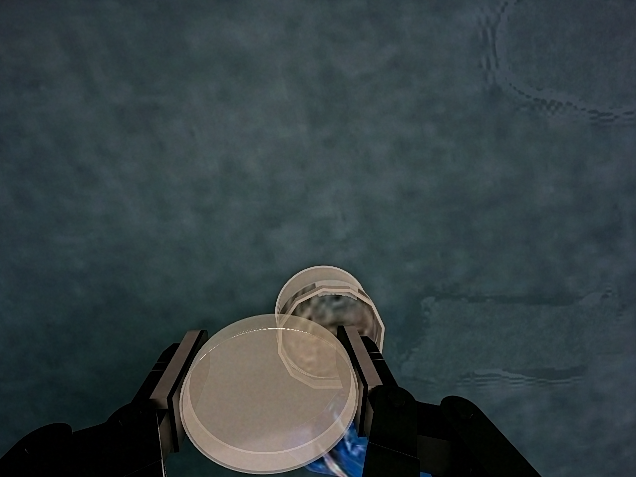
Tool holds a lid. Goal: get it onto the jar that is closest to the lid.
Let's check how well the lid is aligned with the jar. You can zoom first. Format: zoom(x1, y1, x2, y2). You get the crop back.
zoom(90, 97, 470, 477)
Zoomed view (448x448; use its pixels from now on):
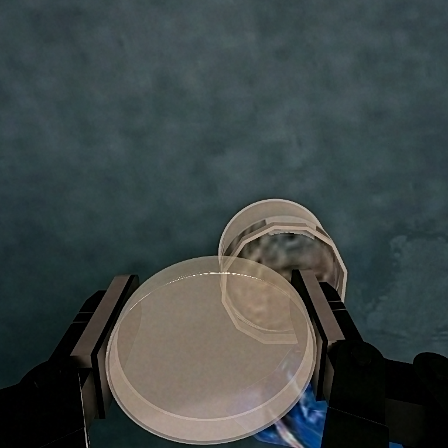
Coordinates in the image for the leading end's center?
(215, 343)
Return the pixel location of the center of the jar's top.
(285, 286)
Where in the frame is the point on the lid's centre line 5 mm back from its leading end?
(215, 356)
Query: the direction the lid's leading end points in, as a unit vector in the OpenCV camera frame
[-0.12, -0.24, 0.96]
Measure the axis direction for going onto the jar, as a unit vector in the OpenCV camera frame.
[-0.12, -0.15, 0.98]
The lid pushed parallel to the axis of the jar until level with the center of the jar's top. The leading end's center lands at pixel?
(218, 289)
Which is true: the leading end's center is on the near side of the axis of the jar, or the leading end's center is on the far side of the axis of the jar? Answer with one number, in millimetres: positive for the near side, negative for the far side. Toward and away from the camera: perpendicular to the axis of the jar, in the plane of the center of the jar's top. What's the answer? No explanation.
4.2
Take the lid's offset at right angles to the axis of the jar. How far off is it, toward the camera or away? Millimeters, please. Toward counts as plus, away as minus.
+4.2 mm
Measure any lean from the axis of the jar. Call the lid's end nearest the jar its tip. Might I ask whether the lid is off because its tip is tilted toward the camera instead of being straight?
Yes
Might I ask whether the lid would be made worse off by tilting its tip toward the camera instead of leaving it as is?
Yes
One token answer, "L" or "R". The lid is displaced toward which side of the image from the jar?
L
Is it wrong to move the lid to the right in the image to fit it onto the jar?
No
